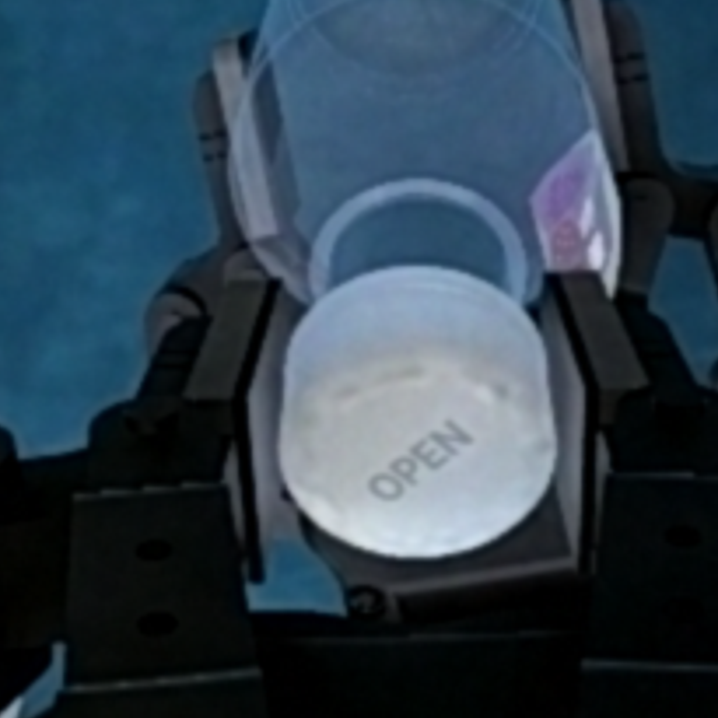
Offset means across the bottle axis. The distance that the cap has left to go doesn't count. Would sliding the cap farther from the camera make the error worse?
Yes

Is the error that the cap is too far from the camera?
Yes

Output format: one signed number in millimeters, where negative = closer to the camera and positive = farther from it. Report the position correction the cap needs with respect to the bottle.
-2
